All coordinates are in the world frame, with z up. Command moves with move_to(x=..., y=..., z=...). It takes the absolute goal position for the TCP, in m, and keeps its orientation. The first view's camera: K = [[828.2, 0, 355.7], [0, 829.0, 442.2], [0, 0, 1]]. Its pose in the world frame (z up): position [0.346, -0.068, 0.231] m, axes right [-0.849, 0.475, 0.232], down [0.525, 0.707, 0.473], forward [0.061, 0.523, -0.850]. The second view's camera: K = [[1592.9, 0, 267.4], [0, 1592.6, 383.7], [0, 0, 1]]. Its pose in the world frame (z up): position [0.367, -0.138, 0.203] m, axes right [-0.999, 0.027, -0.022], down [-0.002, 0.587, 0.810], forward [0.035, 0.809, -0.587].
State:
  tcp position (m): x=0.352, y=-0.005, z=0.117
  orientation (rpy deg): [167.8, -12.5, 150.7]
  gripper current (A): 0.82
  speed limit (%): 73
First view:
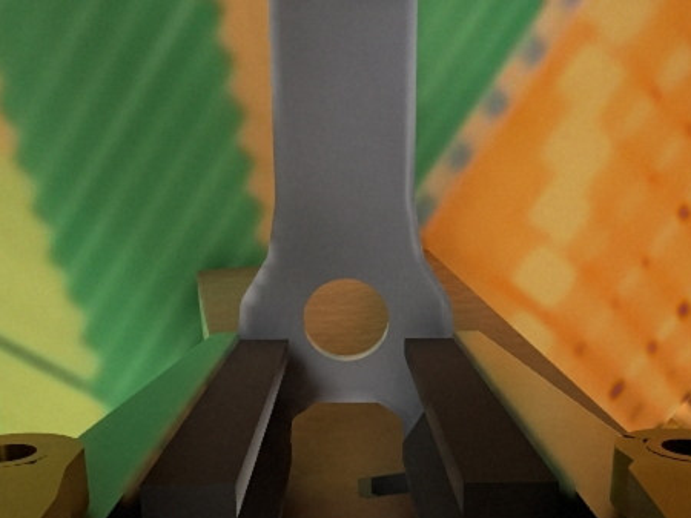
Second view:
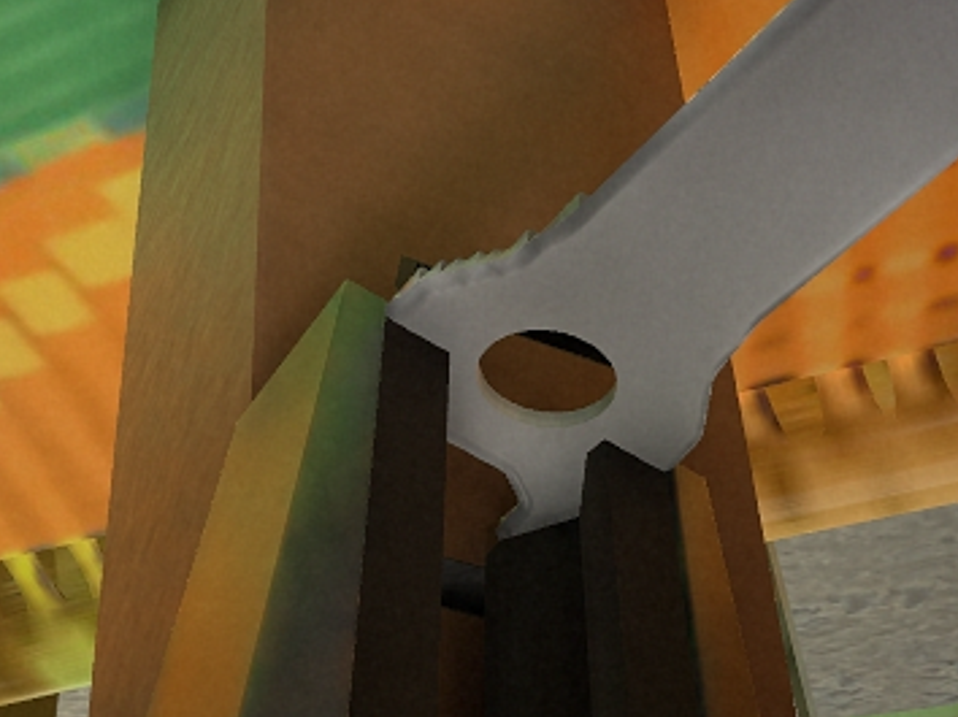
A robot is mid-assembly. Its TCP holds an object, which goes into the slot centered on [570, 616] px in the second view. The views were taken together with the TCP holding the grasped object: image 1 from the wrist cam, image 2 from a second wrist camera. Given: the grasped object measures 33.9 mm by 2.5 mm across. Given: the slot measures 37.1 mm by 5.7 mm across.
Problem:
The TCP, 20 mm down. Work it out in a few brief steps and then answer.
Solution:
Now at x=0.352, y=-0.005, z=0.117
Move by x=0.000, y=0.000, z=-0.020
x: 0.352 + 0.000 = 0.352
y: -0.005 + 0.000 = -0.005
z: 0.117 - 0.020 = 0.097
So: move_to(x=0.352, y=-0.005, z=0.097)
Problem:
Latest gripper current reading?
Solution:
0.82 A
